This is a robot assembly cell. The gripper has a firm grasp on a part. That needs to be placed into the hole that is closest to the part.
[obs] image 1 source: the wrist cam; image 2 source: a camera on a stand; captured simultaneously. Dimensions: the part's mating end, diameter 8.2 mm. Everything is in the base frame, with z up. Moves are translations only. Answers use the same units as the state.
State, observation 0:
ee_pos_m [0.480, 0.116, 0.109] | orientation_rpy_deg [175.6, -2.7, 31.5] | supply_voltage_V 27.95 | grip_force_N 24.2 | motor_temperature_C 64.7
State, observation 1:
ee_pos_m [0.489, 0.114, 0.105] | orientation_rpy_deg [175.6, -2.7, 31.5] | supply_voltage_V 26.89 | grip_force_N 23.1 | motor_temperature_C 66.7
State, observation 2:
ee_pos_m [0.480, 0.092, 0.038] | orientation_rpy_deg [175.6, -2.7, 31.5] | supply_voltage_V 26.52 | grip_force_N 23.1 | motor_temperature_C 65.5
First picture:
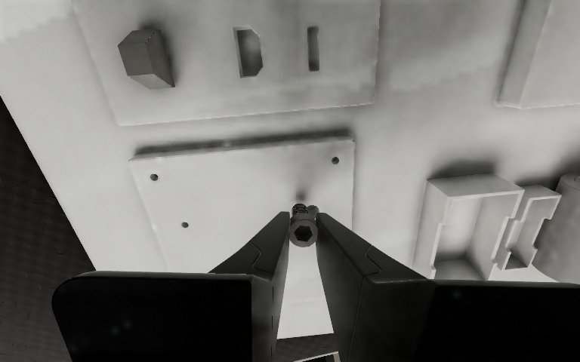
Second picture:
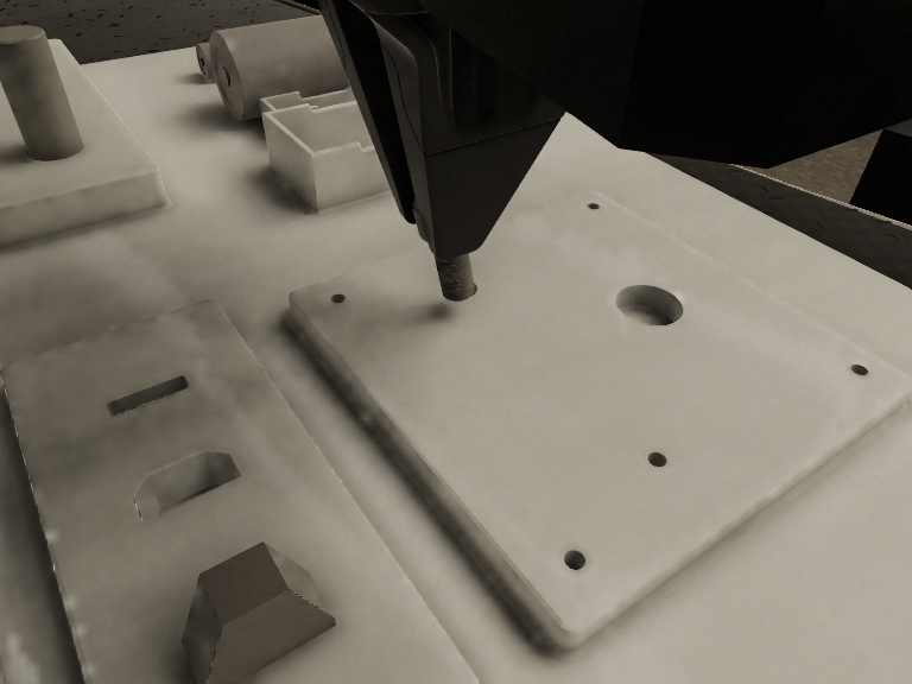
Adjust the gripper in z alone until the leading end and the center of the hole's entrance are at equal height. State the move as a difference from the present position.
[0.000, 0.000, -0.005]
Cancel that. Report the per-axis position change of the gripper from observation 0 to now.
[0.000, -0.024, -0.071]
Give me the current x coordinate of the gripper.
0.480
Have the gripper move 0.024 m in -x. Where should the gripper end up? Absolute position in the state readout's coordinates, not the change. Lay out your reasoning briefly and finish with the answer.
Now at [0.480, 0.092, 0.038]
Move by [-0.024, 0.000, 0.000]
x: 0.480 - 0.024 = 0.456
y: 0.092 + 0.000 = 0.092
z: 0.038 + 0.000 = 0.038
Answer: [0.456, 0.092, 0.038]
